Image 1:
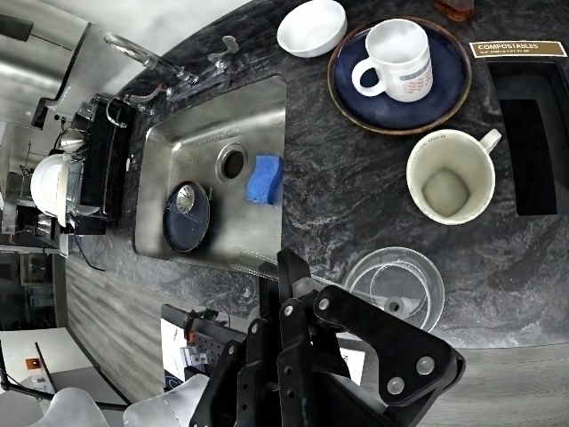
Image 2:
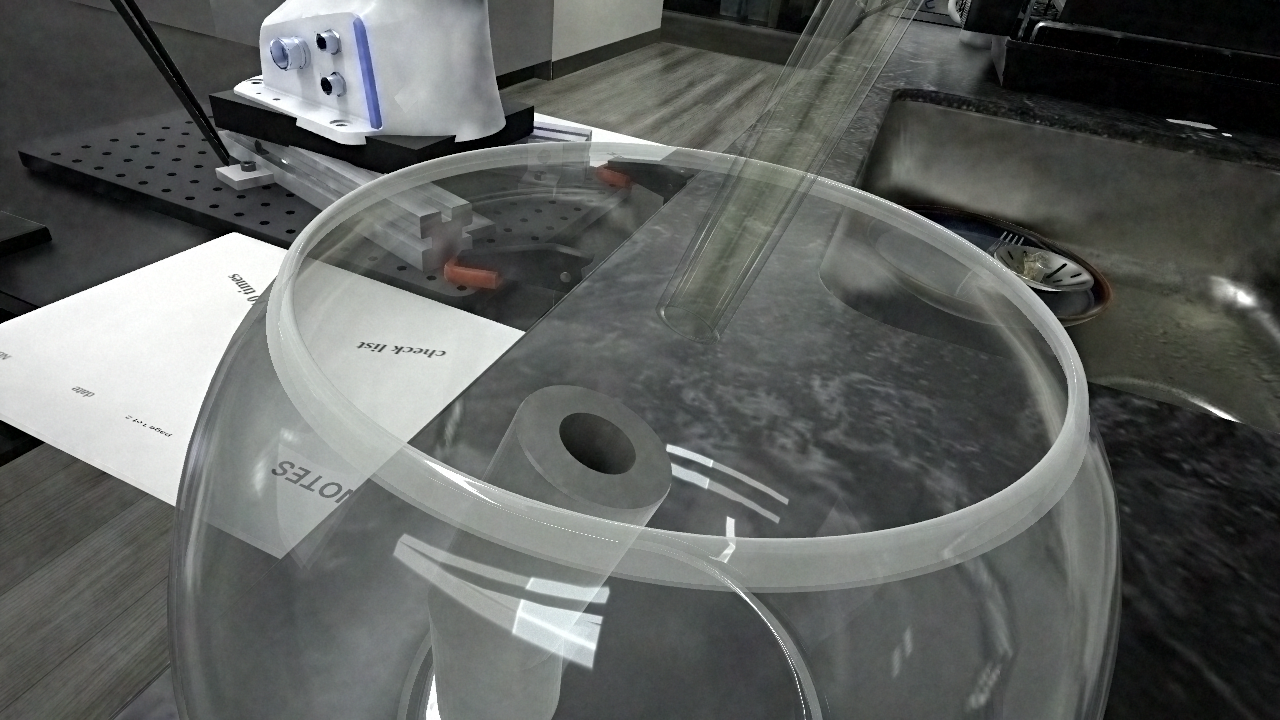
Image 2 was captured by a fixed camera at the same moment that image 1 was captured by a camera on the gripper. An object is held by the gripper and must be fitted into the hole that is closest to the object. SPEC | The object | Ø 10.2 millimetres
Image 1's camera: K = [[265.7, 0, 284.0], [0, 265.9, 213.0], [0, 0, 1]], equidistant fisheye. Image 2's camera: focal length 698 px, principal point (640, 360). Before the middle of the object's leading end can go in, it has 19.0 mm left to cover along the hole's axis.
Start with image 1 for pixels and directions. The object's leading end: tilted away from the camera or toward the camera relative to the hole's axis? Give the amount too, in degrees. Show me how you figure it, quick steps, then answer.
If it were straight, the object would be seen about 18° from end-on
It's seen about 19° from end-on
Its back end leans 19 - 18 = 1° away from the camera, so its leading end points toward the camera
Answer: Toward, 1°
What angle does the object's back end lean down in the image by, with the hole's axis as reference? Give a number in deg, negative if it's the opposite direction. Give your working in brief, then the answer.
Leading end at (381, 303)
50 mm back along its center line: (365, 298)
If it were straight, that would be at (366, 296)
The difference has a component of 2.5 px down in the image
At about 1.07 px/mm, that's 2.5 / 1.07 = 2.3 mm
Its back end leans asin(2.3 / 50) = 3° that way, so its leading end points up in the image
Answer: 3
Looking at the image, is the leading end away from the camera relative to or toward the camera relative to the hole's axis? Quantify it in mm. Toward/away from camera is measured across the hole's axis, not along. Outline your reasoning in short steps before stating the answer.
Image 1: leading end at (381, 303), hole at (393, 306)
Image 2: leading end at (686, 323), hole at (598, 442)
Let g be the gap along the axis, d the offset away from image 1's camera, and s the offset downward in image 1
s ≈ 1.7 mm
In image 1 it looks 14.1 mm out along the axis: 0.27 g + 0.96 d - 0.01 s = 14.1
In image 2 it looks 20.8 mm out along the axis: 0.8 g + 0.55 d + 0.22 s = 20.8
Solving: g = 19.1 mm, d = 9.3 mm
Answer: Away, 9.3 mm
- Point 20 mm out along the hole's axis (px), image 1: (389, 304)
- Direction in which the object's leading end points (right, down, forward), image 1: [0.62, 0.37, 0.69]
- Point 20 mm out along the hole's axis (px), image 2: (663, 335)
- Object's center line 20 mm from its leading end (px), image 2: (758, 198)
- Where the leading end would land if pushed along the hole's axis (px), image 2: (627, 418)
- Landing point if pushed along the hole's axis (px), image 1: (386, 305)
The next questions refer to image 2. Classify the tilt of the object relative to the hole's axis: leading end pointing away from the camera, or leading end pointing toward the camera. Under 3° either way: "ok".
ok
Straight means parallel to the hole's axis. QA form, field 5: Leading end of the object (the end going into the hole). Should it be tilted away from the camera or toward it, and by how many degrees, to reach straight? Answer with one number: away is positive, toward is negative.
2°
